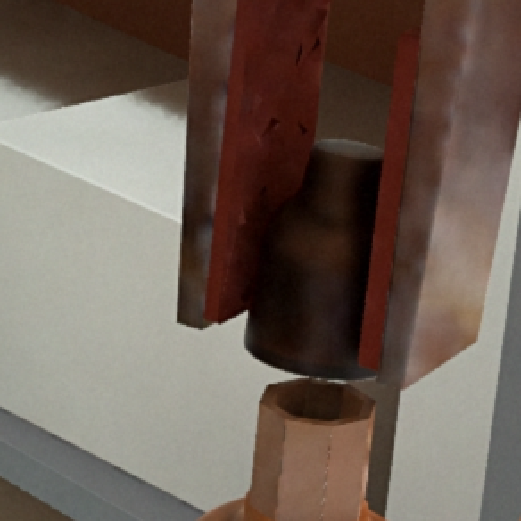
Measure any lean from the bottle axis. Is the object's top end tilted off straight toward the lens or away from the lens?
Away from the lens, 5 degrees.
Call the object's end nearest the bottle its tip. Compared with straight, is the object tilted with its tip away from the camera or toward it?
It's tilted with its tip toward the camera.
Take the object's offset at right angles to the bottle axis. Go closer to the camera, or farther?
Closer.
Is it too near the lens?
No
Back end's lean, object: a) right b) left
a
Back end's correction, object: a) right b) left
b
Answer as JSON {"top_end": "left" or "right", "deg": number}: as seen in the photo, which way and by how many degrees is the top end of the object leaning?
{"top_end": "right", "deg": 2}
